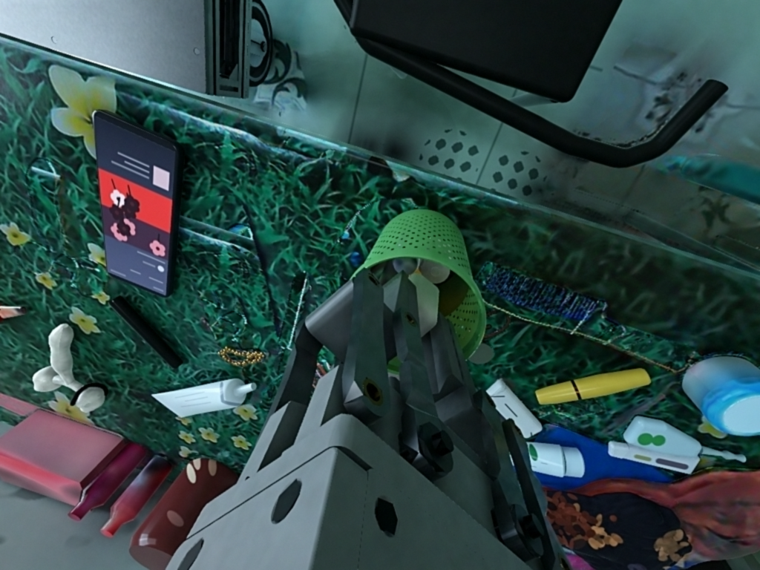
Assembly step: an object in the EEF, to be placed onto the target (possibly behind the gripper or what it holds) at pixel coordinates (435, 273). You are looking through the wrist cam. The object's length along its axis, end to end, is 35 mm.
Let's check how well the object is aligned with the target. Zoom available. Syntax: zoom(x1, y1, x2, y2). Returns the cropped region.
zoom(360, 240, 460, 340)
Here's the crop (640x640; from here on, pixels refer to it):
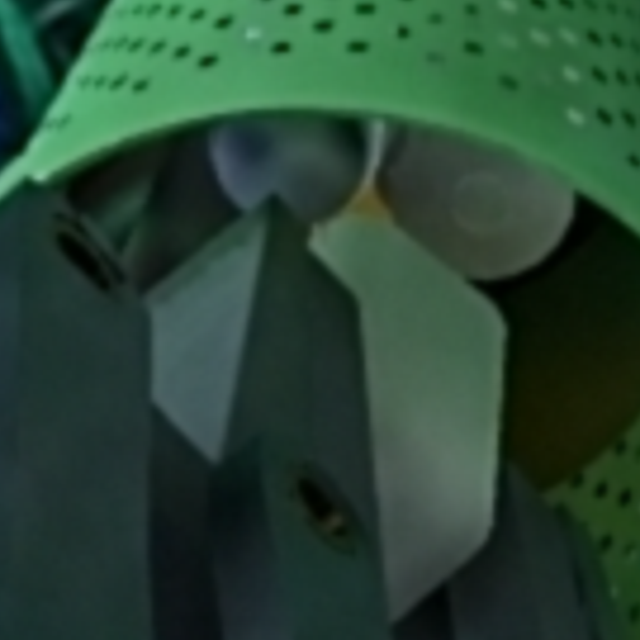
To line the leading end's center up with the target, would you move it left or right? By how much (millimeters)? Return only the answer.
right, 10 mm
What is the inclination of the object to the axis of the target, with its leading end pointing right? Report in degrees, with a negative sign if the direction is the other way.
+1.2
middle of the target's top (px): (480, 217)
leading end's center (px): (374, 327)
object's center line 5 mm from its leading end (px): (369, 352)
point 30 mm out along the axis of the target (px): (476, 350)
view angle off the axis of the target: 25.4 degrees
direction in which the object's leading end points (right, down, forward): [0.19, -0.47, 0.86]
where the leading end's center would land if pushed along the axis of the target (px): (389, 204)
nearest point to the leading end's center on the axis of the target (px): (476, 342)
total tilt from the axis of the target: 1.5 degrees
